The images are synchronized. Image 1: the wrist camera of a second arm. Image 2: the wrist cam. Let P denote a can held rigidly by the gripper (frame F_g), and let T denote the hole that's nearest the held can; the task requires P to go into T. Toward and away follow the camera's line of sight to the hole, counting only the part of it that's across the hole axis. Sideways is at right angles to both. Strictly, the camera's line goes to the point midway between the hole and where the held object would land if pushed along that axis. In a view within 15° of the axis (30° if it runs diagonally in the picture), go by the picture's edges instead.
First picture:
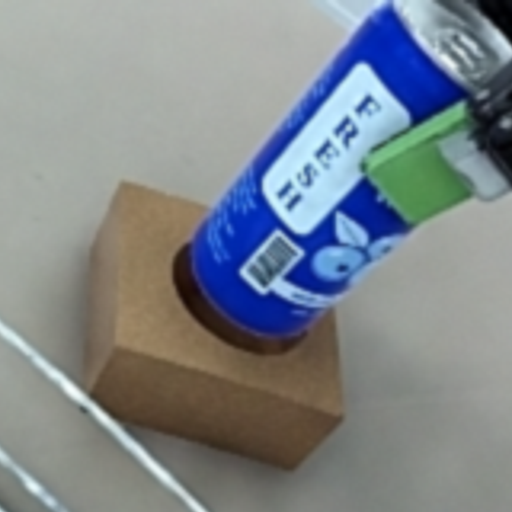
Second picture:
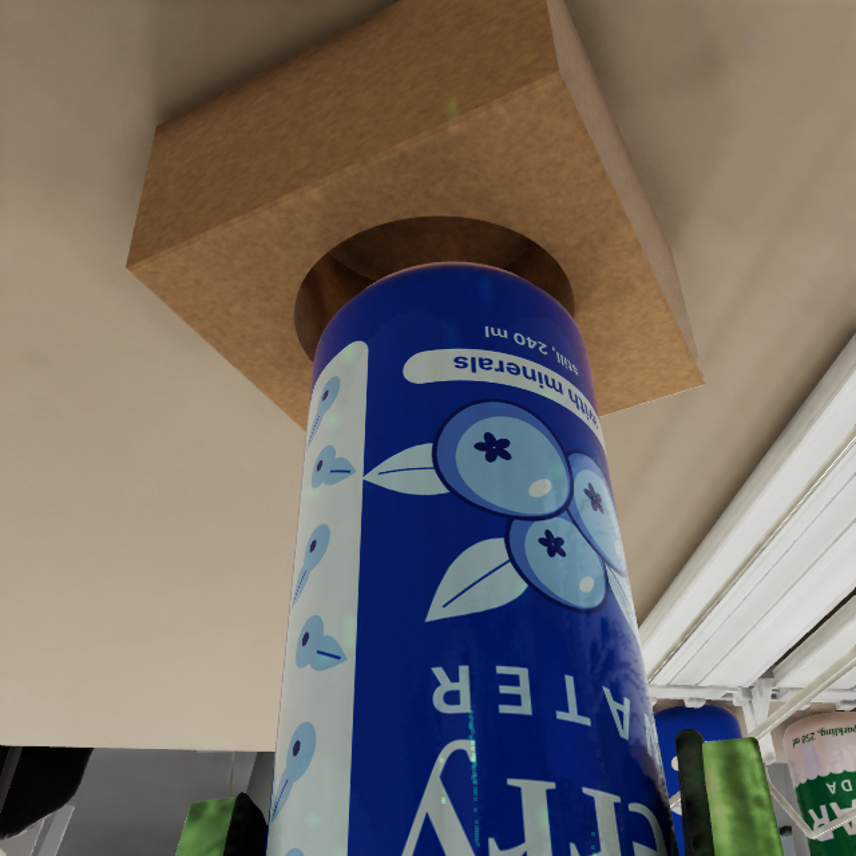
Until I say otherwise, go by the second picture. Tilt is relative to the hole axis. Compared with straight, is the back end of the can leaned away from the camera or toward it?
Toward the camera
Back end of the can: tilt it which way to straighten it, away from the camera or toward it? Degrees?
Away from the camera, 6°
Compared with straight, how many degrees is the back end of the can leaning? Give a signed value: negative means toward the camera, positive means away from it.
-6°
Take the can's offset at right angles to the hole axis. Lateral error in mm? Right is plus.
2.6 mm
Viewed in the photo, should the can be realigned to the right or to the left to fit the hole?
Left
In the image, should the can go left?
Yes
